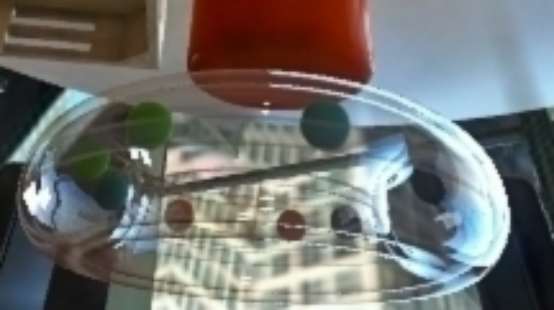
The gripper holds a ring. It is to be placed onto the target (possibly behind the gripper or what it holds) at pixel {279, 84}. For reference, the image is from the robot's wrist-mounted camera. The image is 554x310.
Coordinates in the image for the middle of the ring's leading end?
[256, 152]
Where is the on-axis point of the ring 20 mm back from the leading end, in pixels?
[254, 267]
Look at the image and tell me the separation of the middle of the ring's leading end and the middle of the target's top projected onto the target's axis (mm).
14.5 mm
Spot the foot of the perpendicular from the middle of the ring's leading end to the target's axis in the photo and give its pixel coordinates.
[279, 154]
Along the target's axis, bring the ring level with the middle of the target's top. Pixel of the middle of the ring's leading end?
[257, 83]
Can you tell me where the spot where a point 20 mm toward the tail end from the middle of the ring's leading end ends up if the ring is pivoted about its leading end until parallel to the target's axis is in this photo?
[254, 269]
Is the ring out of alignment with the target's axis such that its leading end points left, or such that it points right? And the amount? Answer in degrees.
0°
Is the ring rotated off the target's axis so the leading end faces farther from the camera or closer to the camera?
Farther
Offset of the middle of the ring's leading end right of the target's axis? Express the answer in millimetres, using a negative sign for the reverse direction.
-4.6
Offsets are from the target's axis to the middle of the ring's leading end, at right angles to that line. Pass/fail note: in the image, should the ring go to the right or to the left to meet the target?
To the right
